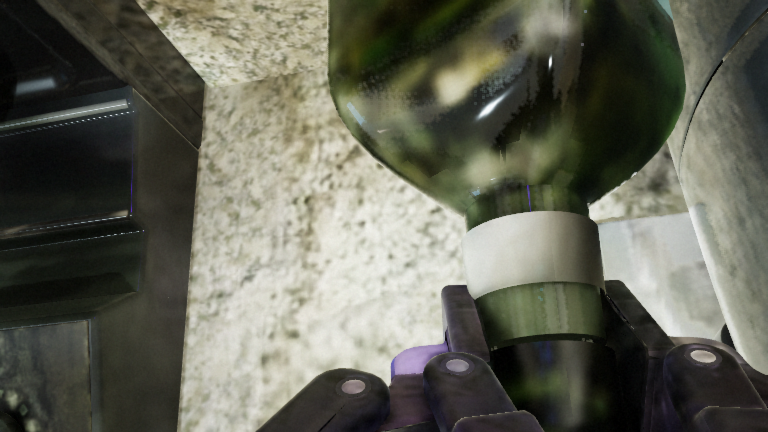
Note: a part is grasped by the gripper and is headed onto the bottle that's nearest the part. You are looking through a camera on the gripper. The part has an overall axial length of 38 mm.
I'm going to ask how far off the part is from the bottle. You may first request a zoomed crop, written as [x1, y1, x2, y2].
[410, 182, 660, 432]
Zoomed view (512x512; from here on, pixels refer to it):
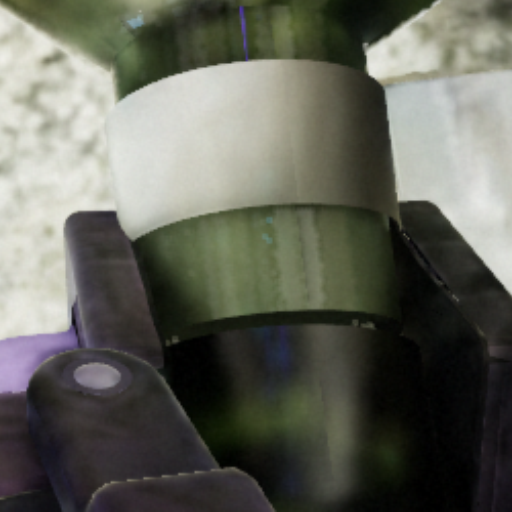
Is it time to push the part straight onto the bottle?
Not yet. Tilt the part's tail end 4 deg away from the camera, pivoting on its leading end. Then push it straight on.
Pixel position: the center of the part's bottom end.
(273, 366)
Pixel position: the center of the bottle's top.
(272, 341)
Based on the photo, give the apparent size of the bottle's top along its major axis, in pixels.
261 px
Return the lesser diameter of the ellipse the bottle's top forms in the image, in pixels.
55 px
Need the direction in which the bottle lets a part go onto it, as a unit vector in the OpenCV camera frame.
[-0.04, -0.92, 0.40]
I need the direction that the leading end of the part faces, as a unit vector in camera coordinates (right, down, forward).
[-0.02, -0.89, 0.45]
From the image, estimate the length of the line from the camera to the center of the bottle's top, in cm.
16.0 cm
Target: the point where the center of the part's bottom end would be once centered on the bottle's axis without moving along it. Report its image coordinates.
(275, 365)
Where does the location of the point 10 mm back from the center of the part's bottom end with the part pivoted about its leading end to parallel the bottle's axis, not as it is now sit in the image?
(285, 462)
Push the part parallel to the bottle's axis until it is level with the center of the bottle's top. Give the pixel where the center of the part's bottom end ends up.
(270, 342)
